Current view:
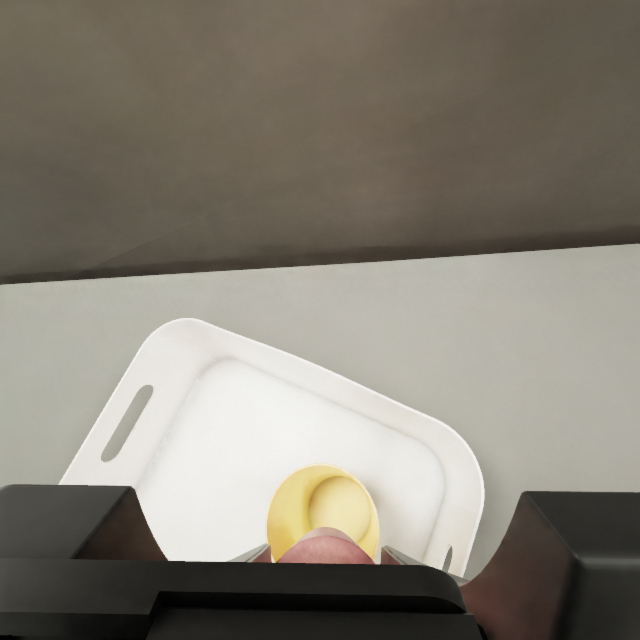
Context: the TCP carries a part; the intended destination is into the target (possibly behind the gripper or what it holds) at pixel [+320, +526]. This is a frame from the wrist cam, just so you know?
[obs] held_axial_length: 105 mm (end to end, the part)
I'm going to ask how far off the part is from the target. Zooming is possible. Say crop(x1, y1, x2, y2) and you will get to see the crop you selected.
crop(170, 320, 490, 640)
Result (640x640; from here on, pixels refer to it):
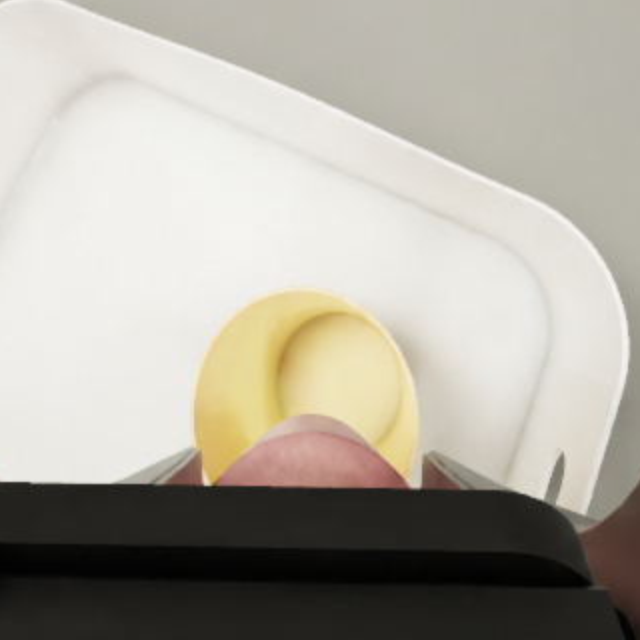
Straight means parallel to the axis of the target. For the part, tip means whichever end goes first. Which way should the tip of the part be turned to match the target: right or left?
Right
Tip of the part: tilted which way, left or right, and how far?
11° to the left
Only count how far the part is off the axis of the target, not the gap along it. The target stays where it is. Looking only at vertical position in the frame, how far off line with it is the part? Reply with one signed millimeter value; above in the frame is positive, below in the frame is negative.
-19.4 mm
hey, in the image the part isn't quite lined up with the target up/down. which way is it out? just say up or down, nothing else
down
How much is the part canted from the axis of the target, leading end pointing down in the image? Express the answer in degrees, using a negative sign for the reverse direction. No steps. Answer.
8
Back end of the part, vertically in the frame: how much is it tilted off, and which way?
8°, up
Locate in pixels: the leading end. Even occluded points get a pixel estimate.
[311, 501]
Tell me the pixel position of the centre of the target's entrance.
[300, 412]
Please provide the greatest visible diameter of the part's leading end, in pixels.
185 px
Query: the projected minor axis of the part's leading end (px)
152 px
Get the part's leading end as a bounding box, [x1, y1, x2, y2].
[236, 413, 388, 598]
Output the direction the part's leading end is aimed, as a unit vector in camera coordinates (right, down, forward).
[0.02, 0.48, 0.88]
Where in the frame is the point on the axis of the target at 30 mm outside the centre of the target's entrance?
[277, 431]
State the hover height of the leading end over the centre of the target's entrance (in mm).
18.5 mm
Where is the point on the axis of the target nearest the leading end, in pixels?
[286, 423]
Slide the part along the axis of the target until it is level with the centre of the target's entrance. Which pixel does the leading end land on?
[323, 484]
